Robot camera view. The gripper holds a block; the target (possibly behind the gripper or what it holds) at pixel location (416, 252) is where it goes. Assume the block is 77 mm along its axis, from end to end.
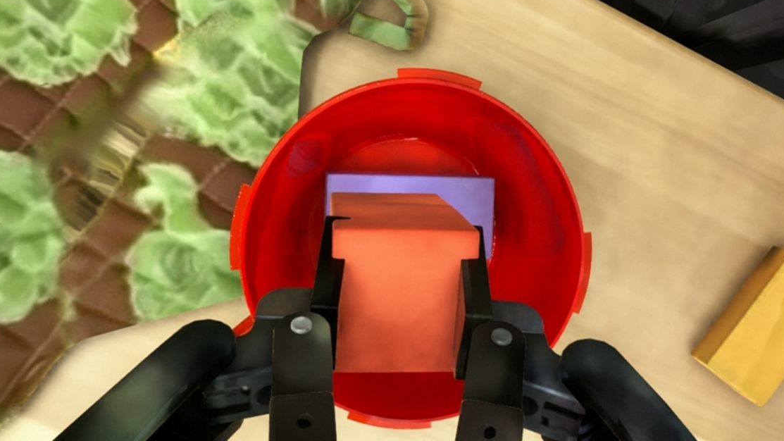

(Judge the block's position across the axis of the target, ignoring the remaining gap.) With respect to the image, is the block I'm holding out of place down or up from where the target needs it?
up
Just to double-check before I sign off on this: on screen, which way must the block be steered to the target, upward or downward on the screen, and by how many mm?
Downward, 7.6 mm
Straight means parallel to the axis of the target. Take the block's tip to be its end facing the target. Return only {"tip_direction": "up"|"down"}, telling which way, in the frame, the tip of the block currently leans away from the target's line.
{"tip_direction": "up"}
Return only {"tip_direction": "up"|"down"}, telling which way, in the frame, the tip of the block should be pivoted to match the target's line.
{"tip_direction": "down"}
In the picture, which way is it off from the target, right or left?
left
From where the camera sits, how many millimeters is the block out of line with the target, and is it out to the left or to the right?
14.8 mm, to the left
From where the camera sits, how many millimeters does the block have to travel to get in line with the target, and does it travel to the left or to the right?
14.8 mm, to the right
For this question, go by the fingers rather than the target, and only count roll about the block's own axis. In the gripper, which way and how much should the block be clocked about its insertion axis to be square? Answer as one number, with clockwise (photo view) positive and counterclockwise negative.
2°
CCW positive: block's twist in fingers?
+2°
